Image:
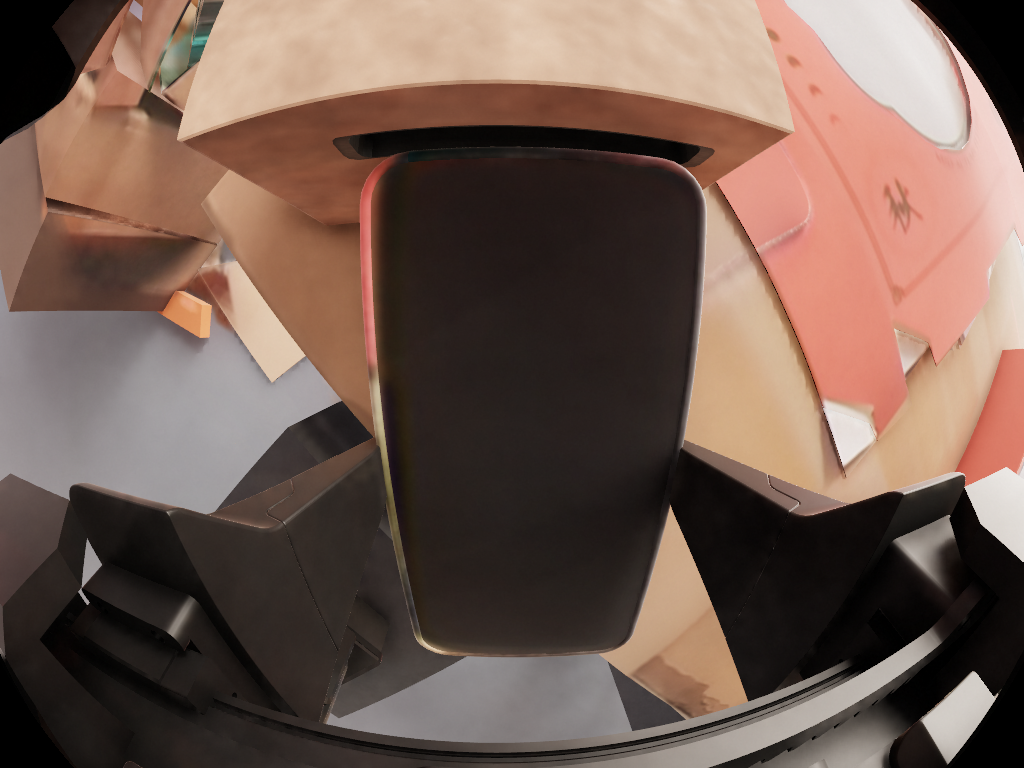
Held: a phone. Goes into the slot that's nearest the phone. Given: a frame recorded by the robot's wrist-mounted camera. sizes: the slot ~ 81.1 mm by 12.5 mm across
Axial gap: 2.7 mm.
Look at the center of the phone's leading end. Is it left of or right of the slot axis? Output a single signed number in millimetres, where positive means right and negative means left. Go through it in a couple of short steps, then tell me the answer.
Leading end at [536, 150], slot at [527, 139]
Gap along the axis ≈ 2.7 mm
Pushed straight in, it lands at [536, 139]
Its miss has a component of 8.2 px right
Scale that way ≈ 4.43 px/mm
Offset = 8.2 / 4.43 = 1.9 mm
=> 1.9

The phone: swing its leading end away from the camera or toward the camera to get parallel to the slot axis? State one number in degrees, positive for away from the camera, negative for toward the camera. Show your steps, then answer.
If it were straight, the phone would be seen about 64° from end-on
It's seen about 75° from end-on
Its back end leans 75 - 64 = 11° away from the camera, so its leading end points toward the camera
=> 11

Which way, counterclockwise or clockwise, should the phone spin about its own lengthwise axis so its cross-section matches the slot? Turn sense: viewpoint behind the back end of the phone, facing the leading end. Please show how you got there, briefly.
Across its leading end, its midline runs from [390, 155] to [676, 163]
Matched to the slot, that would run from [389, 154] to [674, 163]
So it's rolled about 2° counterclockwise
=> clockwise

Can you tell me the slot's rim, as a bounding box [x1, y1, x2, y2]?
[344, 137, 704, 166]

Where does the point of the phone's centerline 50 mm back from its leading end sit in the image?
[533, 363]

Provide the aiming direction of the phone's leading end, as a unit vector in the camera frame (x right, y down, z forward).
[0.01, -0.95, -0.31]

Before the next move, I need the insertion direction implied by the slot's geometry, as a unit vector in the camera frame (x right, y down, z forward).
[0.00, -0.99, -0.13]

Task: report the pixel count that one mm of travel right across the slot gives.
4.4

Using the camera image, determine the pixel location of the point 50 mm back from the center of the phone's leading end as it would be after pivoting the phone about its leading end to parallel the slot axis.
[537, 370]

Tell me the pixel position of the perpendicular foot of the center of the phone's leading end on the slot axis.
[528, 149]
